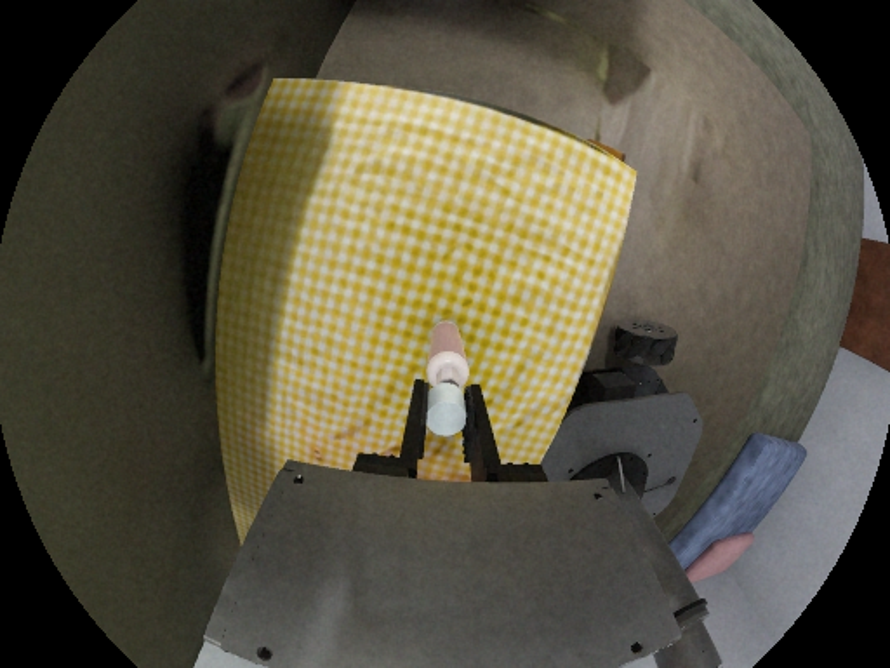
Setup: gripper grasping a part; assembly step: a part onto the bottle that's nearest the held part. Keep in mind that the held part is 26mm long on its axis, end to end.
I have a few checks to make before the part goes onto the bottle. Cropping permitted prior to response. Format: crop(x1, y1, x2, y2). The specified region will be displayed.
crop(350, 310, 530, 490)
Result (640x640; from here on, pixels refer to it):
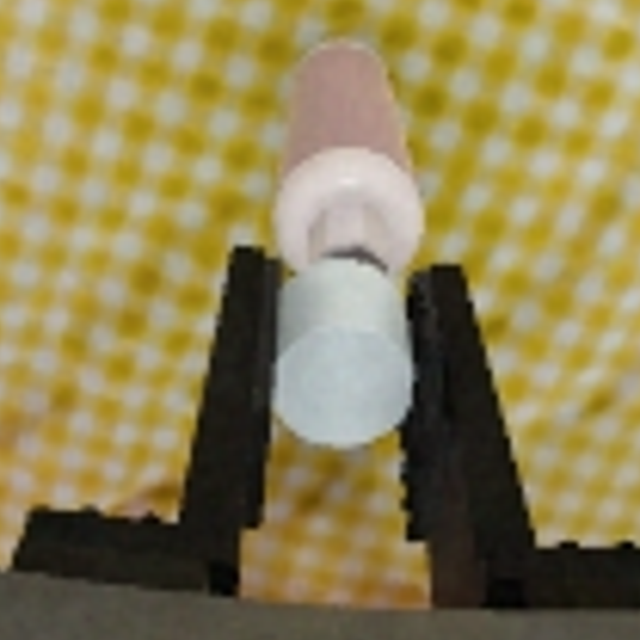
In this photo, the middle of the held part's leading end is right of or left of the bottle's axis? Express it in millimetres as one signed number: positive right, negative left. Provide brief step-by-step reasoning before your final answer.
Leading end at (339, 317), bottle at (352, 282)
Gap along the axis ≈ 28.2 mm
Pushed straight on, it lands at (338, 253)
Its miss has a component of 13.4 px left
Scale that way ≈ 4.57 px/mm
Offset = 13.4 / 4.57 = 2.9 mm
Answer: -2.9
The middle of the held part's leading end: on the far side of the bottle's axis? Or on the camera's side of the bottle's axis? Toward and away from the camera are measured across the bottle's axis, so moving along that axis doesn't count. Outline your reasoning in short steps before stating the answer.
Leading end at (339, 317), bottle at (352, 282)
Gap along the axis ≈ 28.2 mm
Pushed straight on, it lands at (338, 253)
Its miss has a component of 28.8 px towards the camera
Scale that way ≈ 4.06 px/mm
Offset = 28.8 / 4.06 = 7.1 mm
Answer: camera's side
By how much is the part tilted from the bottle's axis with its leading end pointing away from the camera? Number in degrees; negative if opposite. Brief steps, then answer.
Leading end at (339, 317)
20 mm back along its center line: (341, 371)
If it were straight, that would be at (340, 371)
The difference has a component of 0.2 px away from the camera
At about 4.7 px/mm, that's 0.2 / 4.7 = 0.0 mm
Its tail end leans asin(0.0 / 20) = 0° that way
Answer: 0
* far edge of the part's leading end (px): (341, 372)
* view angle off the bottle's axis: 28°
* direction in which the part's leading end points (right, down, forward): [-0.02, -0.30, 0.95]
